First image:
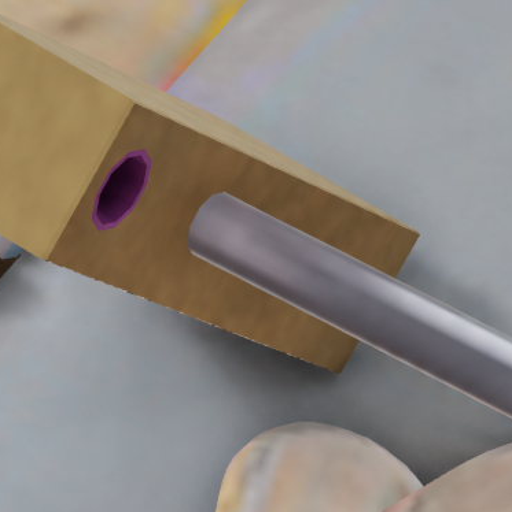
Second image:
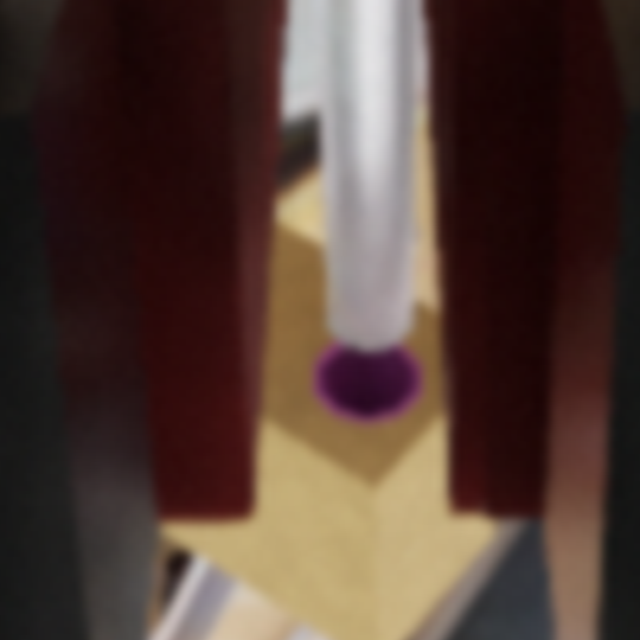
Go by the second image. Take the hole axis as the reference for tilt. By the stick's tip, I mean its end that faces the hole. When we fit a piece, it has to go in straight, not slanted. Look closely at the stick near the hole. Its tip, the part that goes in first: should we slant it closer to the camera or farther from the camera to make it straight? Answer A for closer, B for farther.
A
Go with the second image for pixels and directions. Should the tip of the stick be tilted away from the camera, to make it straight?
No
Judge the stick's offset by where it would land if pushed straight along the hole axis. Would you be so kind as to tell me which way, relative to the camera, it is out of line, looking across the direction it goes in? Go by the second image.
Toward the camera
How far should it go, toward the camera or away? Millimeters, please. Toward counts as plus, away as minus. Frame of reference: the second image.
-2 mm
